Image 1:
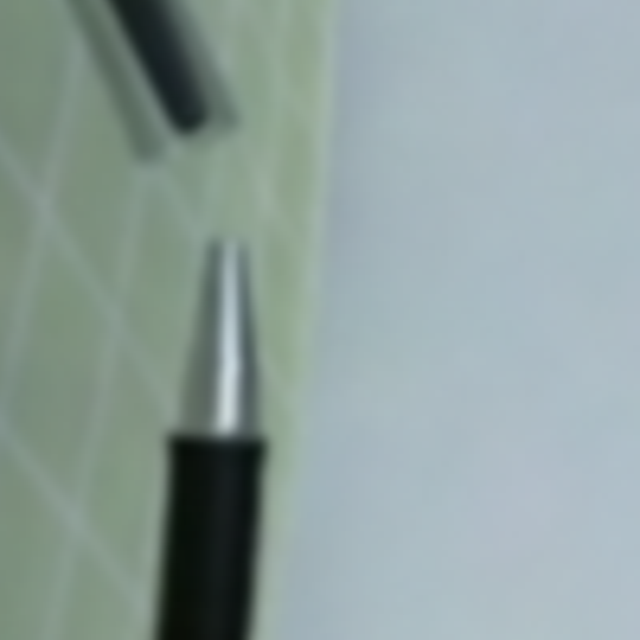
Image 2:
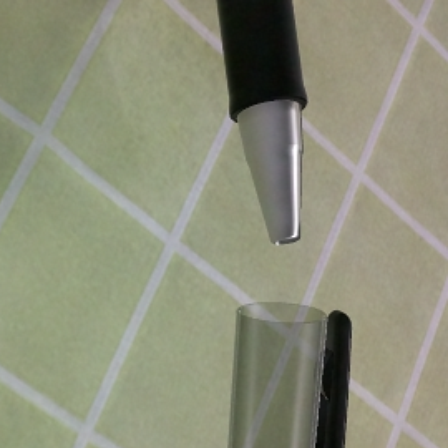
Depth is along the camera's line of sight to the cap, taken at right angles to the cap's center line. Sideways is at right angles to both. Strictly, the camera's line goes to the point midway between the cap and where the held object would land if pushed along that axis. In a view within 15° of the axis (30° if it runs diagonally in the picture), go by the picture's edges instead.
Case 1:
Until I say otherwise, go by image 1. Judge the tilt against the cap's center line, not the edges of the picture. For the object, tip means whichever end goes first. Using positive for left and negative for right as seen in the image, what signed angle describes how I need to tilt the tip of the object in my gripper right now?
24°
